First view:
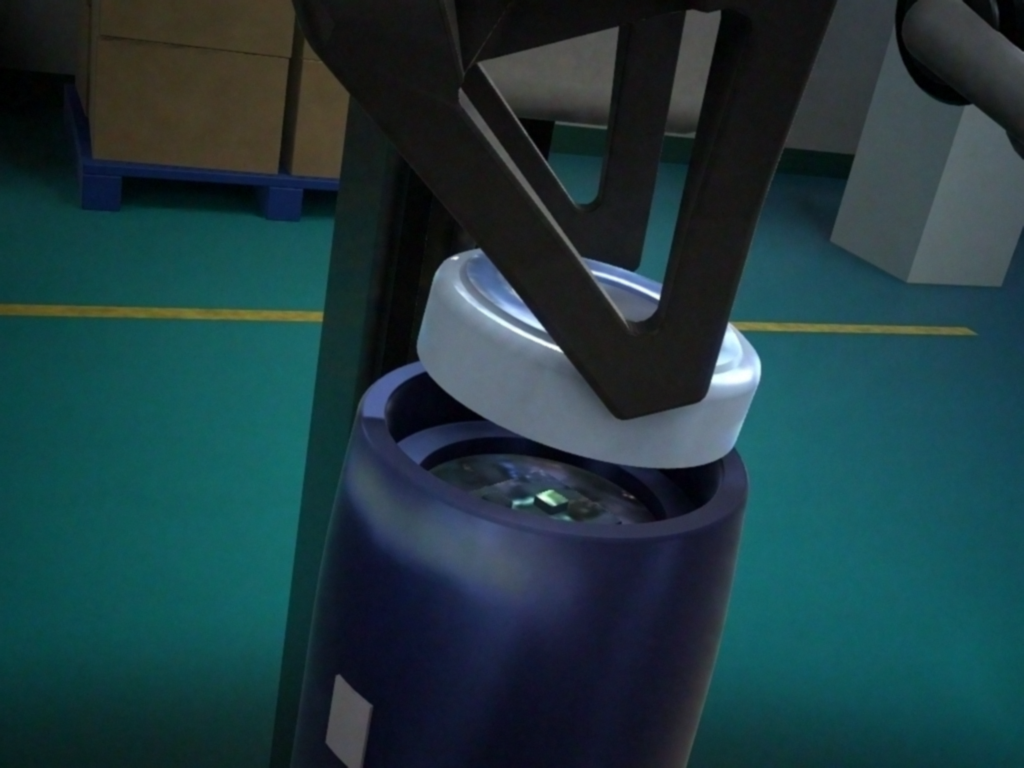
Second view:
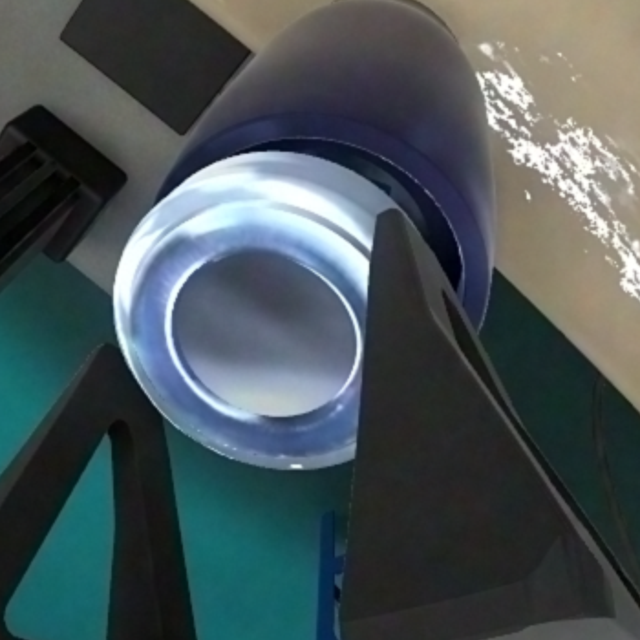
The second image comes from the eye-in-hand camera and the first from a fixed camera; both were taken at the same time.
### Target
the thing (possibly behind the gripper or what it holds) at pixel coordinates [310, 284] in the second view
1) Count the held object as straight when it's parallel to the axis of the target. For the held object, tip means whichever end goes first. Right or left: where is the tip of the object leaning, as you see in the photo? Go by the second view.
right
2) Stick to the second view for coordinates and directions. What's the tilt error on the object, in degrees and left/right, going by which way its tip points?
4° right
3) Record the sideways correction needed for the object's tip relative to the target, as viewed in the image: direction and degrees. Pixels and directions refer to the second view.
Left, 4°
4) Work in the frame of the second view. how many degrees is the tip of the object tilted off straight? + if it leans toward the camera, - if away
-4°
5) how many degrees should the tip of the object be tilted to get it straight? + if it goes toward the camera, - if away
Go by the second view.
+4°
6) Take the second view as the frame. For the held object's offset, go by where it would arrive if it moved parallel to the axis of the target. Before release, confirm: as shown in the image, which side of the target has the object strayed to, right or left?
Left
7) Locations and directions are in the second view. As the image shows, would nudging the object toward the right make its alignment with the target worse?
No
